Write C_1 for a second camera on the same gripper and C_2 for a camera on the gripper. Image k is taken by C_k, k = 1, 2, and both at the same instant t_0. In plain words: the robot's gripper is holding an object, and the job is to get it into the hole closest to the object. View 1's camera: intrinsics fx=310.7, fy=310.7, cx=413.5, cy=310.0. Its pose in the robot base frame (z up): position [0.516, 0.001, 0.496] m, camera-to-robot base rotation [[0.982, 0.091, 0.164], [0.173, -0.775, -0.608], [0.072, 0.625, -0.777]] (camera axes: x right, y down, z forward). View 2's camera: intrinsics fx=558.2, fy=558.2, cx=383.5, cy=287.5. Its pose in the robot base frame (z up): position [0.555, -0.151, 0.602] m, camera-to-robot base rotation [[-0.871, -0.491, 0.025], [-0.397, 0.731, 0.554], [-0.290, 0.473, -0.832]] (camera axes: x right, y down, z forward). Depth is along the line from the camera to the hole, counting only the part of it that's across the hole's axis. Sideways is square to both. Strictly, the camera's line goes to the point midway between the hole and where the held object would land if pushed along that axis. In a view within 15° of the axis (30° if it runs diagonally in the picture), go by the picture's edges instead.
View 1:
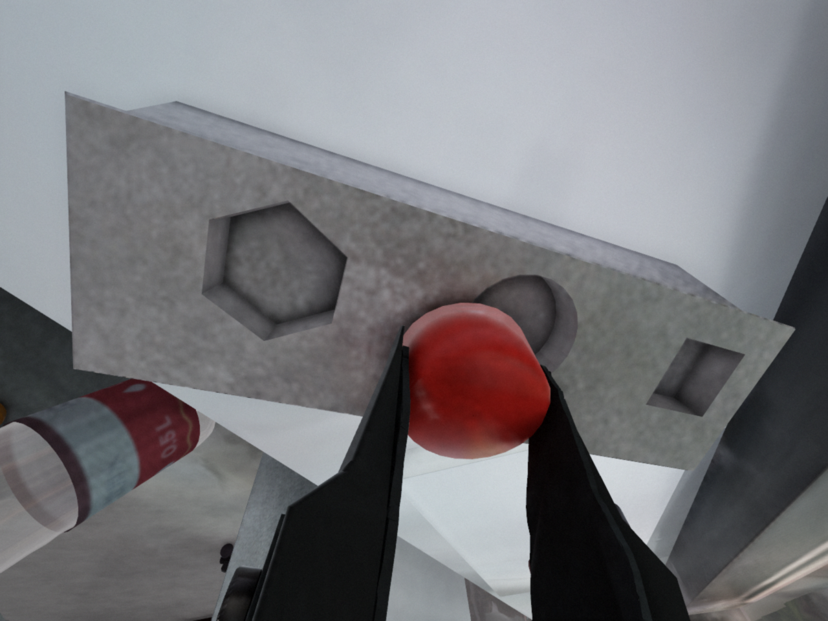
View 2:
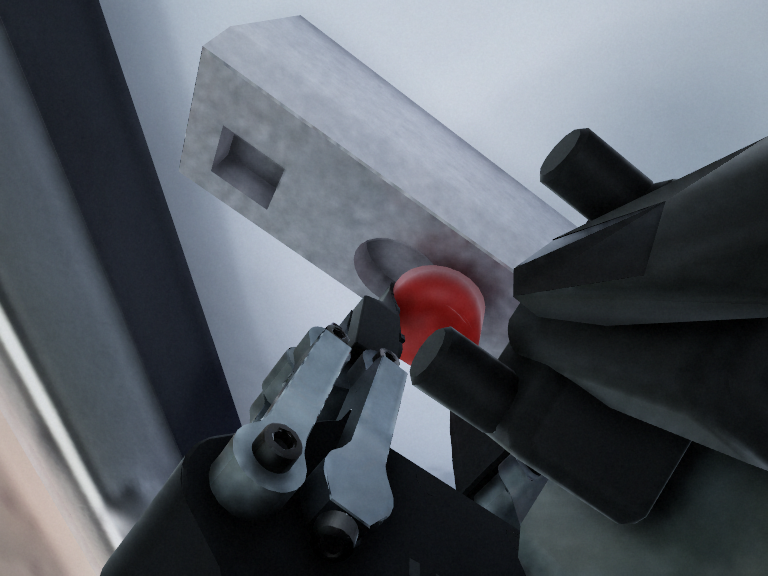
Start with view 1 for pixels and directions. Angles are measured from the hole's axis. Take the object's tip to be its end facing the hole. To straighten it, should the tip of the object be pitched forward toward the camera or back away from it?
The tip should be pitched back away from the camera.

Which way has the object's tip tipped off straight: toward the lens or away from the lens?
Toward the lens, by 5°.

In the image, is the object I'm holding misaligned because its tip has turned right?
Yes

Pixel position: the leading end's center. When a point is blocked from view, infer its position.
(461, 358)

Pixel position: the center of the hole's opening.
(518, 335)

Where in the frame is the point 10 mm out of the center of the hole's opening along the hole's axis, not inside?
(537, 353)

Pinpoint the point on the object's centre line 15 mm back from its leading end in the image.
(471, 406)

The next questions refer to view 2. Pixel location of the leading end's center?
(437, 303)

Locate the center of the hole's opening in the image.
(397, 275)

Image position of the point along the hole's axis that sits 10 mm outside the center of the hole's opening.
(385, 295)

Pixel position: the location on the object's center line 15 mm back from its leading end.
(428, 333)

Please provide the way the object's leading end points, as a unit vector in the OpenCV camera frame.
[0.26, -0.60, 0.76]

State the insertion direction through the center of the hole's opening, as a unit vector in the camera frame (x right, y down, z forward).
[0.41, -0.69, 0.60]

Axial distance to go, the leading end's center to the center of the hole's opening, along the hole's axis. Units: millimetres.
5.8 mm

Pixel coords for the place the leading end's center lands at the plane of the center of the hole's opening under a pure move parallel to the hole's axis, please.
(443, 291)

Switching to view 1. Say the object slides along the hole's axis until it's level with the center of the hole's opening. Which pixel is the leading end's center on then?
(455, 347)
